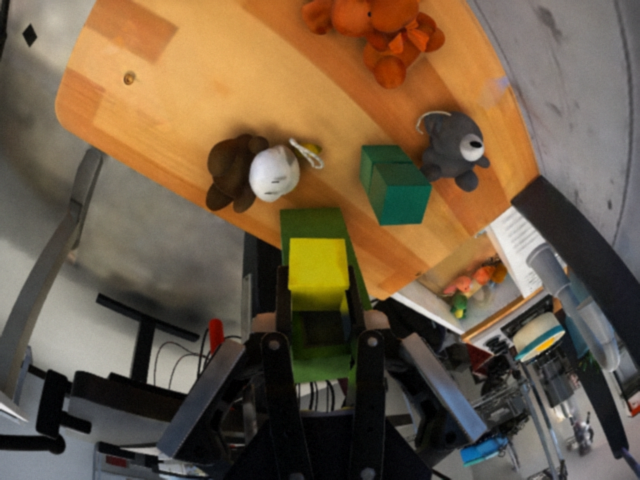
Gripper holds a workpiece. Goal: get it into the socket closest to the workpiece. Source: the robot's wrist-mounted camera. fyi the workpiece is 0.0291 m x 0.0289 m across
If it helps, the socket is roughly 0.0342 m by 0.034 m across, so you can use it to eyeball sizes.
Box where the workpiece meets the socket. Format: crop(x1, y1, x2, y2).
crop(250, 200, 430, 380)
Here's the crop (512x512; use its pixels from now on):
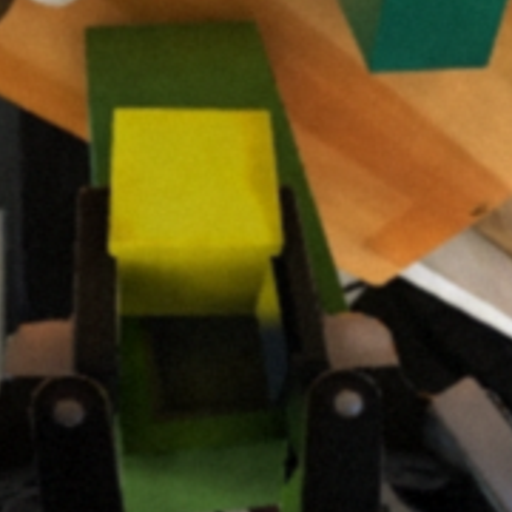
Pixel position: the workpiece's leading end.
(186,251)
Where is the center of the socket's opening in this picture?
(236,329)
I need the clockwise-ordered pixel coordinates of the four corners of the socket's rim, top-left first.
(141,267), (299,254), (338,393), (160,414)
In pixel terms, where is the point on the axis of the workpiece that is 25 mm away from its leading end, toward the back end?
(193,185)
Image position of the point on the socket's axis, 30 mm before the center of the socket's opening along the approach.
(253,237)
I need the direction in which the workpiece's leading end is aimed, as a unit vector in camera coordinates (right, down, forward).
[-0.06, 0.62, 0.78]
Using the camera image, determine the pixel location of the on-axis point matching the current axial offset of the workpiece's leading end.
(238,317)
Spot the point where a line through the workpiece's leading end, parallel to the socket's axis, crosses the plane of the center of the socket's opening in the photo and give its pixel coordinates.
(185,264)
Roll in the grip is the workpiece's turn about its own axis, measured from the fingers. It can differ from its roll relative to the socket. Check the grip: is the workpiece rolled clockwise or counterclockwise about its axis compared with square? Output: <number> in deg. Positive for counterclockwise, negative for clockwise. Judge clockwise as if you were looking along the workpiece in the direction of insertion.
-0.1
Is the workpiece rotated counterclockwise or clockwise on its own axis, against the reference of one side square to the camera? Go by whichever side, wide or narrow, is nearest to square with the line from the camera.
Counterclockwise
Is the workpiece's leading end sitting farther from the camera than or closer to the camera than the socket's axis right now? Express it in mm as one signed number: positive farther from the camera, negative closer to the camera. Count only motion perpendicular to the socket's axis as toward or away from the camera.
14.2
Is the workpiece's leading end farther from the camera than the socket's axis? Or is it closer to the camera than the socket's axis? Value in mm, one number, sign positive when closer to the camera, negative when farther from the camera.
-14.2
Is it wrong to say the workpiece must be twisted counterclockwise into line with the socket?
No
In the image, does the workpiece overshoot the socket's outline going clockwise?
Yes.
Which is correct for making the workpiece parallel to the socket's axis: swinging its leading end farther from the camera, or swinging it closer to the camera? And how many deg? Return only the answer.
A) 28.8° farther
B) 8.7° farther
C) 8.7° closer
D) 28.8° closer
C
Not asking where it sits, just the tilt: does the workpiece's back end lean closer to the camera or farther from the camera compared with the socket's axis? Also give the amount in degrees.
Closer, 8.7°
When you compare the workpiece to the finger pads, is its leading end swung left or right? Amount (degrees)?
Right, 0.1°
